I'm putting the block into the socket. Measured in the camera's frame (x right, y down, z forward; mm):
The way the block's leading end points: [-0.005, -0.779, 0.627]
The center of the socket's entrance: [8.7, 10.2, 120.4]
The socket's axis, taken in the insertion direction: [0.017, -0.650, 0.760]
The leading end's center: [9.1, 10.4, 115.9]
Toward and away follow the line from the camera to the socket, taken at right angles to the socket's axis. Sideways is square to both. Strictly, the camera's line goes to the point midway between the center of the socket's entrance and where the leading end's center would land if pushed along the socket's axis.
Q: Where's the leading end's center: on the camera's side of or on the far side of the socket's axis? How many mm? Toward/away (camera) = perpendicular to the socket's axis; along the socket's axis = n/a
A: Camera's side, 3 mm

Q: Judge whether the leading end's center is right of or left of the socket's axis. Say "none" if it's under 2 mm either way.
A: none

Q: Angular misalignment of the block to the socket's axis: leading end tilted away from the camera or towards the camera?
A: Towards

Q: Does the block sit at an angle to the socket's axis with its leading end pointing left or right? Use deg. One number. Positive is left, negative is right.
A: 0
